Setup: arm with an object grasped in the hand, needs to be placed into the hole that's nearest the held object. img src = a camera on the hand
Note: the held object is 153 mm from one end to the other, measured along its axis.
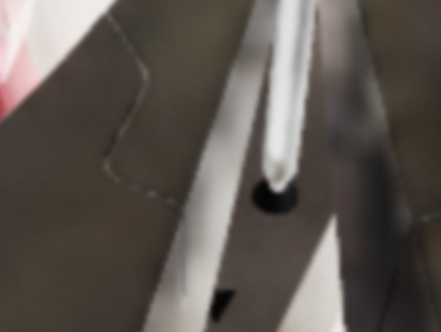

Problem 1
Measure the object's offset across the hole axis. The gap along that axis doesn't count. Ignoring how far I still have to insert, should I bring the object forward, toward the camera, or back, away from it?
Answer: I should bring it back.

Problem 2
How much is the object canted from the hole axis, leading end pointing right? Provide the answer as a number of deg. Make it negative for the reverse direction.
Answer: -0.5

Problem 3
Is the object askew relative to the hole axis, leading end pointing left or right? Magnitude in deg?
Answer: Left, 0.5°

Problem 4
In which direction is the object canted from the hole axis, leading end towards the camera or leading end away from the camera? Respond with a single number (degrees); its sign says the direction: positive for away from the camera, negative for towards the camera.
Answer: 4.6

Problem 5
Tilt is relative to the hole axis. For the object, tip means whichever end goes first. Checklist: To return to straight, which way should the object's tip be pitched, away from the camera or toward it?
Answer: The tip should be pitched 4.6° toward the camera.
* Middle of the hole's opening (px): (275, 196)
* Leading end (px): (277, 186)
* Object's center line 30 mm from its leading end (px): (299, 21)
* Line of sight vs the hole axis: 40.5°
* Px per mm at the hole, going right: 7.3
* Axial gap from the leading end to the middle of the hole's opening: 7.2 mm
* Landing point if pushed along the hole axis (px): (272, 223)
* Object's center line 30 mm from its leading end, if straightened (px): (298, 7)
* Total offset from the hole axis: 4.6 mm
